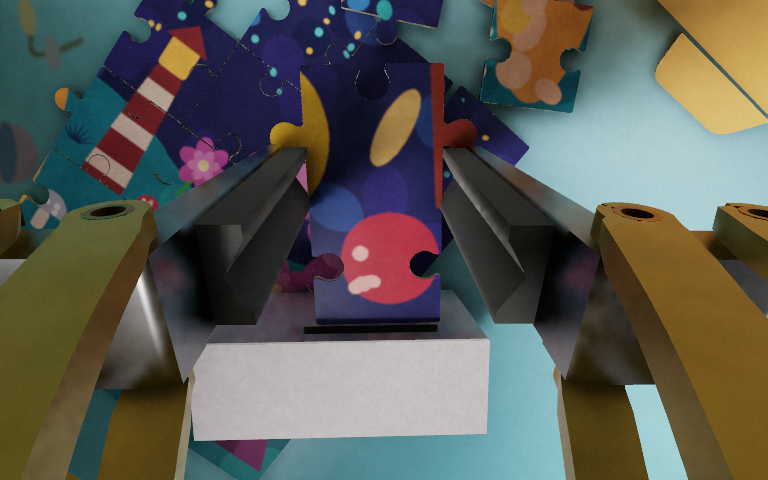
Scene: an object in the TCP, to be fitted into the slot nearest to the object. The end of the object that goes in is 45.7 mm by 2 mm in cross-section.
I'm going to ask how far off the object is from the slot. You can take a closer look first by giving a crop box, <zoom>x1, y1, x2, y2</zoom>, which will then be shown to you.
<zoom>150, 0, 560, 410</zoom>
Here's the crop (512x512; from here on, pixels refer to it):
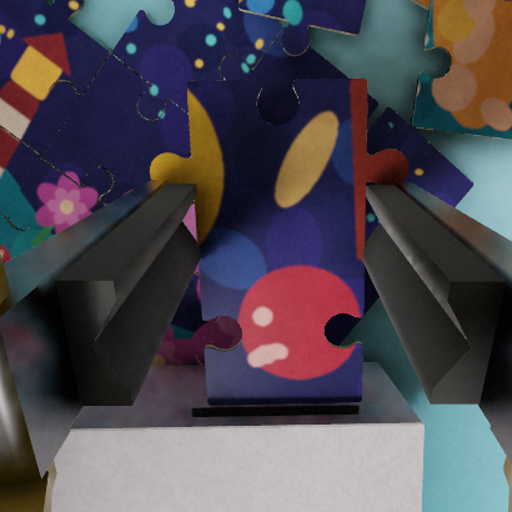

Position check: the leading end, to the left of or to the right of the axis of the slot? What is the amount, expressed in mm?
2.8 mm right

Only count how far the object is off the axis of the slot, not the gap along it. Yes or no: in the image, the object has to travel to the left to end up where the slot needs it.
Yes

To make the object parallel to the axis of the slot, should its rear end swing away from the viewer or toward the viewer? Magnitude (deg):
5 degrees away

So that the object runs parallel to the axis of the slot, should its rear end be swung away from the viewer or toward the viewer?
away

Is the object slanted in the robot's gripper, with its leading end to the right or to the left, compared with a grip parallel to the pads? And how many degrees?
2 degrees right
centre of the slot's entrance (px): [275, 411]
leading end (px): [285, 402]
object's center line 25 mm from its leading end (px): [283, 321]
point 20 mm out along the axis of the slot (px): [274, 345]
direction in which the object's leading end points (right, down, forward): [0.02, 0.97, 0.23]
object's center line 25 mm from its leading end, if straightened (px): [284, 319]
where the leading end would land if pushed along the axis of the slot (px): [285, 410]
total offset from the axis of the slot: 2.8 mm
